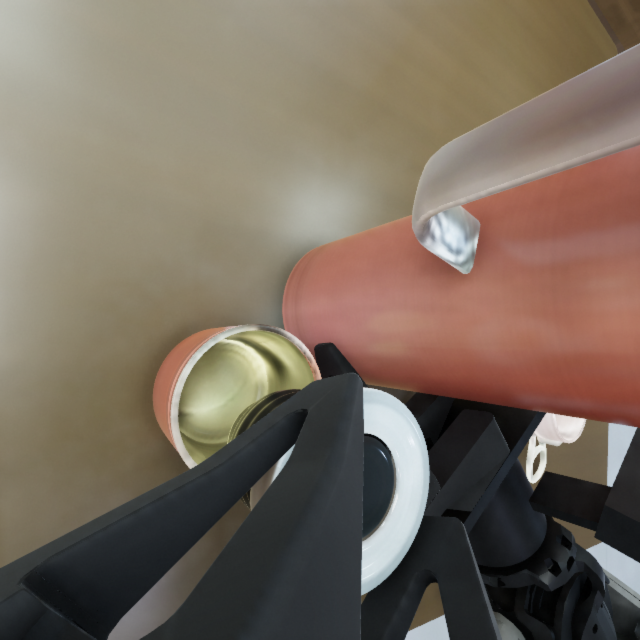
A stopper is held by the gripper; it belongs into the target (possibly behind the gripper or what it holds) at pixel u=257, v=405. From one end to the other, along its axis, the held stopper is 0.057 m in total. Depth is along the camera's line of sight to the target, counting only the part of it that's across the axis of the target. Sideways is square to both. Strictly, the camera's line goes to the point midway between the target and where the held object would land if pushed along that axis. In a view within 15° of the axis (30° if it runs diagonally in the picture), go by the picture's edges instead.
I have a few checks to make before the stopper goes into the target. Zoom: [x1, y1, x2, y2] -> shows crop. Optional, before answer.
[90, 260, 440, 610]
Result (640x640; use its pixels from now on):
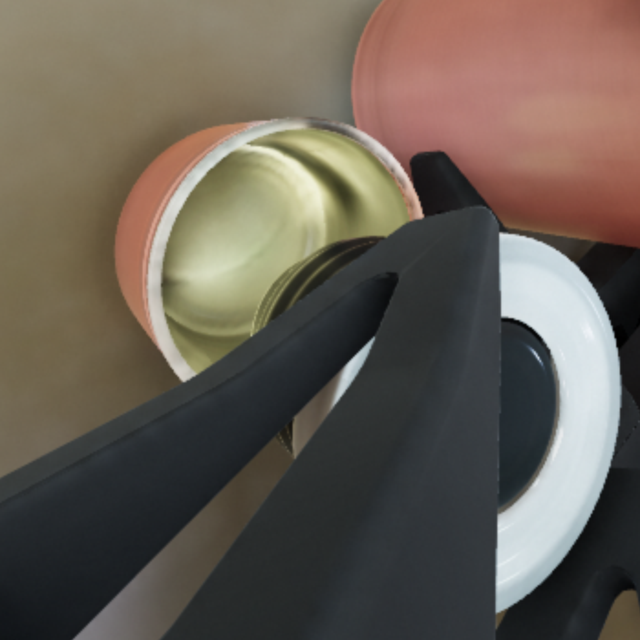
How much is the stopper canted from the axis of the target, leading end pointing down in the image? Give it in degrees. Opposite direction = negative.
1
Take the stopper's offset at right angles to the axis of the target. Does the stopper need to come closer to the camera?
Yes.
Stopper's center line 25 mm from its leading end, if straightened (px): [385, 362]
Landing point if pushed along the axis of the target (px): [314, 322]
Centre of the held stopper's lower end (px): [324, 328]
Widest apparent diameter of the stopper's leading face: 163 px
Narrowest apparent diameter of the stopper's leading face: 134 px
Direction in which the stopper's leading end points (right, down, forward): [-0.55, 0.05, 0.83]
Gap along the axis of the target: 0.5 cm
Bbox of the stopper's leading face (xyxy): [249, 250, 389, 408]
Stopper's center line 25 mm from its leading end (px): [384, 360]
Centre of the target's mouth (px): [305, 265]
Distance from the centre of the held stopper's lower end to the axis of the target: 1.3 cm
